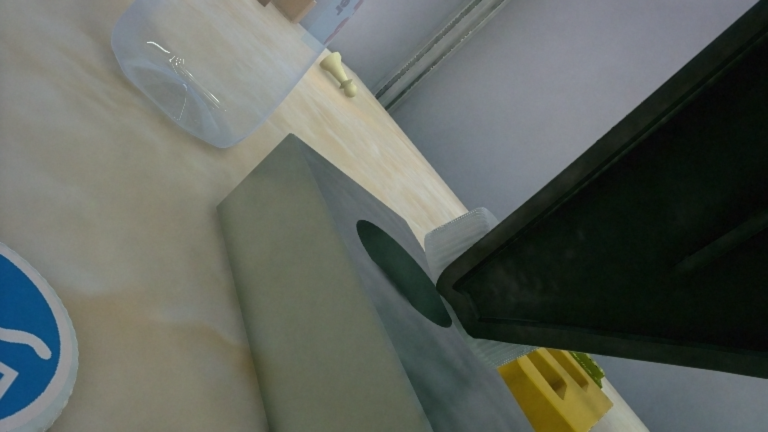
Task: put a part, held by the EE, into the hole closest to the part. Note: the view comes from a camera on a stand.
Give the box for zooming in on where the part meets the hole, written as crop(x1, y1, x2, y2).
crop(240, 62, 610, 432)
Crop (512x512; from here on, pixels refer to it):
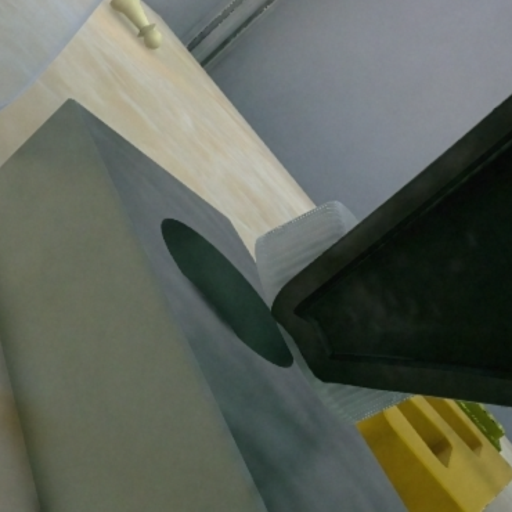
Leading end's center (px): [307, 327]
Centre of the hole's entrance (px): [228, 290]
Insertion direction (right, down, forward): [-0.72, 0.66, 0.21]
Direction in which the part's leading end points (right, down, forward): [-0.84, 0.46, 0.28]
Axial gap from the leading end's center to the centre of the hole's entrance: 7 mm
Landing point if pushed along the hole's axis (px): [270, 358]
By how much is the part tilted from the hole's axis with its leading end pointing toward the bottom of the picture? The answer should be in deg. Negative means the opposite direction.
-13.6
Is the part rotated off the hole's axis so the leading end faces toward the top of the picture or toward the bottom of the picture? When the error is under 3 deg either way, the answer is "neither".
Up
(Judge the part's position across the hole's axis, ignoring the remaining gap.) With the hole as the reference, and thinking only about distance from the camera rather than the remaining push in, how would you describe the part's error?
Closer to the camera than the target
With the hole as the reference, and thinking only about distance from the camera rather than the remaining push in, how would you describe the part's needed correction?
Further from the camera
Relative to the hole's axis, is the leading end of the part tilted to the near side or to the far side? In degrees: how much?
Far side, 2.7 deg
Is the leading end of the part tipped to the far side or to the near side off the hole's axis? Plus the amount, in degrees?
Far side, 2.7 deg
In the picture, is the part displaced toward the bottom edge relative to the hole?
Yes
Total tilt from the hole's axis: 13.9 deg
